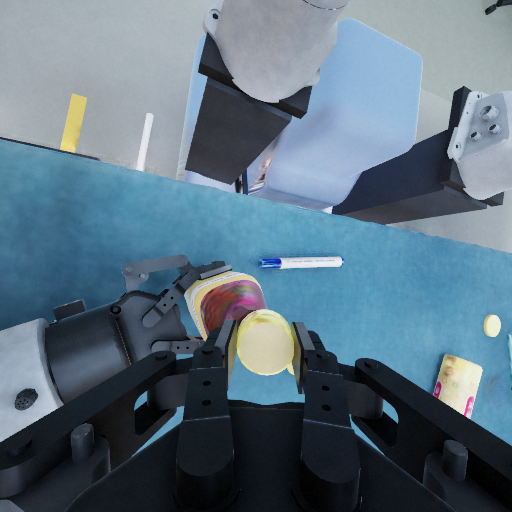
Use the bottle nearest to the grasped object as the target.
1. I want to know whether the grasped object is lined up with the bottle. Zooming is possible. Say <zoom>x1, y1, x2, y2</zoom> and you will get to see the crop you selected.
<zoom>190, 270, 300, 380</zoom>
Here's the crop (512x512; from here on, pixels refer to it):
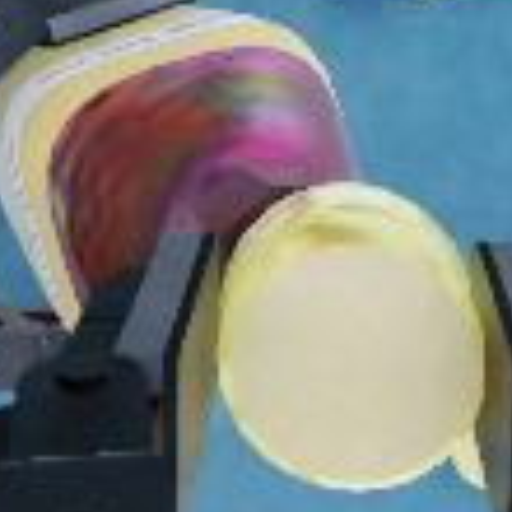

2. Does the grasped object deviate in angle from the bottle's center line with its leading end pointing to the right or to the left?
right

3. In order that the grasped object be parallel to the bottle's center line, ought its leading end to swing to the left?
yes

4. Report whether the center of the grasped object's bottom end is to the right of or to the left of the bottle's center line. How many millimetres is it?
right, 0.7 mm
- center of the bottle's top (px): x=300, y=275
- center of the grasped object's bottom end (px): x=345, y=305
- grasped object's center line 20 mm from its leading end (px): x=347, y=355
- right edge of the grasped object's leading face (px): x=470, y=306
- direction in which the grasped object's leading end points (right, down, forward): [0.02, 0.01, 1.00]
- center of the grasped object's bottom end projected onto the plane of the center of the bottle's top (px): x=305, y=275
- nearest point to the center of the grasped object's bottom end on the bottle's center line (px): x=340, y=305
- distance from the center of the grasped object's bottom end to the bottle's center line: 0.7 mm
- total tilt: 21°
